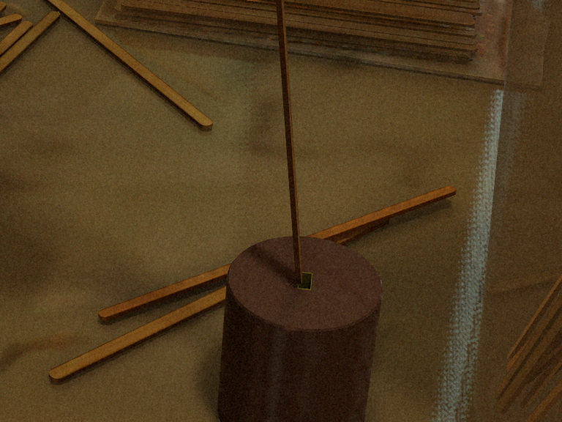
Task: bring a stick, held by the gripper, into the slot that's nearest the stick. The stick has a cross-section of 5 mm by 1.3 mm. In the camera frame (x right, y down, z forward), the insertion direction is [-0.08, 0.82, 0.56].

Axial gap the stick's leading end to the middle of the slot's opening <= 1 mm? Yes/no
Yes
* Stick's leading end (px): (299, 282)
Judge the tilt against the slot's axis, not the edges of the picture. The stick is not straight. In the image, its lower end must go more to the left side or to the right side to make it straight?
left
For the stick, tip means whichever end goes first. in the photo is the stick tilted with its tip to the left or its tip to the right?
right
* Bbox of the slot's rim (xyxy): [298, 272, 311, 289]
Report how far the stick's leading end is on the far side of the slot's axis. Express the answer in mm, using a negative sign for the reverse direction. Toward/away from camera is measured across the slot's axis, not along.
-1.3
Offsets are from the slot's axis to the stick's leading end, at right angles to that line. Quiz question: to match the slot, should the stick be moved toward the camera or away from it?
Away from it
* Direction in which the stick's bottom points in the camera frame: [0.06, 0.85, 0.52]
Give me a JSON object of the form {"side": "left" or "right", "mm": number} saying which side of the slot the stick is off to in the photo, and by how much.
{"side": "left", "mm": 1.4}
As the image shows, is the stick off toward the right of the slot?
No
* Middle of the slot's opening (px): (305, 280)
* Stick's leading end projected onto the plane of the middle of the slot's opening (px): (299, 283)
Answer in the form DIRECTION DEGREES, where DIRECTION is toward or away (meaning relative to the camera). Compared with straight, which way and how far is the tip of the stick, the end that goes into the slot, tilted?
toward 2
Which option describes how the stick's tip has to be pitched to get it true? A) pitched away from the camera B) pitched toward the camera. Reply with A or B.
A
